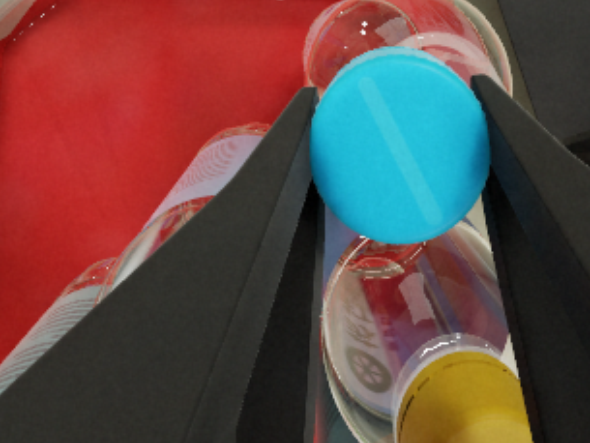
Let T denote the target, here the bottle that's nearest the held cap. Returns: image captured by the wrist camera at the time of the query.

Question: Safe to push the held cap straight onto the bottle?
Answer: Not yet. Tilt the held cap's tail end 8° to the right, pivoting on its leading end. Move the held cap 13.4 mm to the right. Then slide it straight on.
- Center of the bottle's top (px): (456, 113)
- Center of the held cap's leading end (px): (396, 125)
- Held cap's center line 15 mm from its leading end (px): (398, 142)
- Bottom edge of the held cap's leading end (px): (396, 208)
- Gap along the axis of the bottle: 6.4 mm
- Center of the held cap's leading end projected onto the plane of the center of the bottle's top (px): (391, 120)
